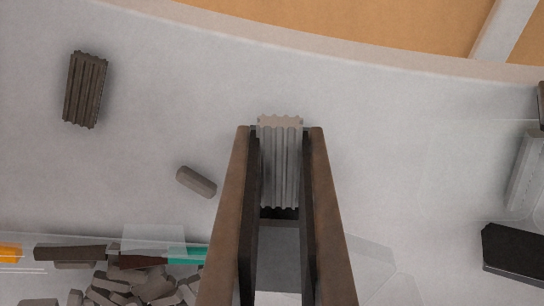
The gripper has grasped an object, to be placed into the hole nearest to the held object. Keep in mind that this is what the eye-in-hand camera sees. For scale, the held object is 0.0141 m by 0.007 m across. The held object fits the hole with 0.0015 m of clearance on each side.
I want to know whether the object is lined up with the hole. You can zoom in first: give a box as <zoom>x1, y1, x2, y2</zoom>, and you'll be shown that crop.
<zoom>200, 90, 400, 290</zoom>
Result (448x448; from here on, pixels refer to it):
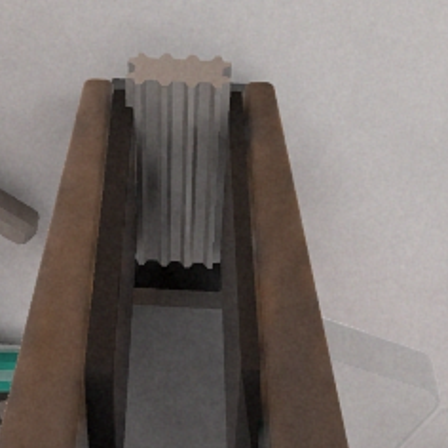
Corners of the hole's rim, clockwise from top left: [128, 244], [229, 249], [227, 292], [121, 286]
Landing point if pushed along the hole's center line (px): [176, 282]
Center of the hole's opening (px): [176, 267]
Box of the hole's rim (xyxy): [121, 244, 229, 292]
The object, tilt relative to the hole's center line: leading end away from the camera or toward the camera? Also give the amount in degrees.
Away, 4 degrees
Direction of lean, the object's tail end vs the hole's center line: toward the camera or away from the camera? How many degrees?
Toward, 4 degrees
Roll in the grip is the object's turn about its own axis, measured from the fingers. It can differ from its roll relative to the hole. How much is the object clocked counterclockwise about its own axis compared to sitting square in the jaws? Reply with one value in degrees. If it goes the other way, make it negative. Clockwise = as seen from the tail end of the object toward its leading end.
-3
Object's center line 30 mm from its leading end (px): [178, 104]
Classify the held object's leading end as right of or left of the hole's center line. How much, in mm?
0 mm
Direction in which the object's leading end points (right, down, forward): [0.00, 0.74, 0.67]
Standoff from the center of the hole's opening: 7 mm
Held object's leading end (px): [176, 249]
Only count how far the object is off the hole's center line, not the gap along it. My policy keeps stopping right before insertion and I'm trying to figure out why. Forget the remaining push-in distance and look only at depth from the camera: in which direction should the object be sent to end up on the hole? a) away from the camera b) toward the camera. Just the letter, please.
a
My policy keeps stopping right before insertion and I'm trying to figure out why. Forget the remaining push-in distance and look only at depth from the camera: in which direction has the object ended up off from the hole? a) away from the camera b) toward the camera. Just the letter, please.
b
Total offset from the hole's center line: 3 mm
